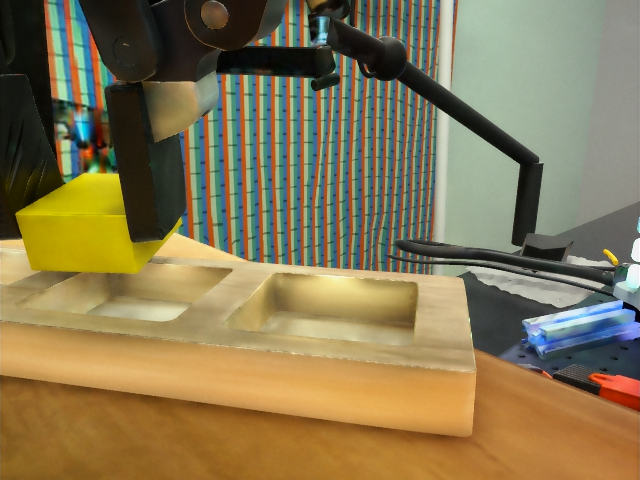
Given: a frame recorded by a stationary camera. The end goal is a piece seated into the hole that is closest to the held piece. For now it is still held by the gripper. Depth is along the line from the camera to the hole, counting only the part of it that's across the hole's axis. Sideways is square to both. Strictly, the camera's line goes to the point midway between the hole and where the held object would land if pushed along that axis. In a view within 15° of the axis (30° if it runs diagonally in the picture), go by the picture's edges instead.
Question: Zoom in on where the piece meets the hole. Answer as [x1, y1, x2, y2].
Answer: [0, 70, 360, 430]
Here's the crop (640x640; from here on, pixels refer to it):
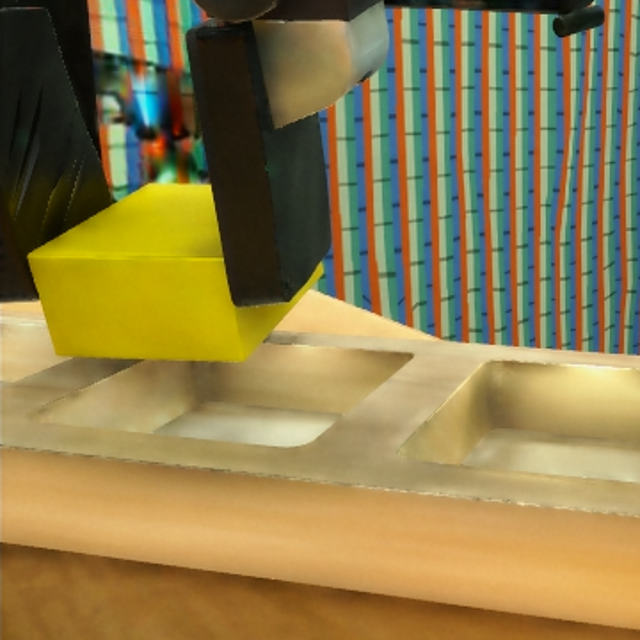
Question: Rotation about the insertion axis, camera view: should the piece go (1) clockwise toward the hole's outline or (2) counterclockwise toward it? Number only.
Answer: 1
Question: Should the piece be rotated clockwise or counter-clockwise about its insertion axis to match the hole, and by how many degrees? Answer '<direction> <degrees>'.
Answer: clockwise 6
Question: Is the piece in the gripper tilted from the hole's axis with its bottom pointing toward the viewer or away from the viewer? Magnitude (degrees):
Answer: away, 9°
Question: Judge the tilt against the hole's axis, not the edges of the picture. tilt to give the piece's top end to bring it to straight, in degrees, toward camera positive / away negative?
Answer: -9°
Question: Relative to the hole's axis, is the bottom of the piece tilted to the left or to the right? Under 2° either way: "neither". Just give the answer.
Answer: right
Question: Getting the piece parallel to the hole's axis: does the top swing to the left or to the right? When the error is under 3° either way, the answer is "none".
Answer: right
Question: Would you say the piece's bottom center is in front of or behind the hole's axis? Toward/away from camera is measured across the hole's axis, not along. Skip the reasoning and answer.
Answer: behind
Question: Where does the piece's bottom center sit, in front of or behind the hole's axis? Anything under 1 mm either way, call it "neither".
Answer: behind
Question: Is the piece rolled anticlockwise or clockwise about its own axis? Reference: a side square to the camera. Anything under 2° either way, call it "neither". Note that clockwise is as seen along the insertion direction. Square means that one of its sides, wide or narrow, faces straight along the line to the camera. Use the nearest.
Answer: clockwise
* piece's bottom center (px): (202, 312)
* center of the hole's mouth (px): (239, 384)
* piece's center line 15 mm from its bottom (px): (183, 220)
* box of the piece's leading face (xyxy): [53, 270, 325, 364]
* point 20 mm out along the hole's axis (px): (229, 245)
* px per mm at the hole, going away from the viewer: 2.2
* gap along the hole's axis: 6.8 mm
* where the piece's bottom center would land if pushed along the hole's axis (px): (205, 354)
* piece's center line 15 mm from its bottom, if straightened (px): (194, 216)
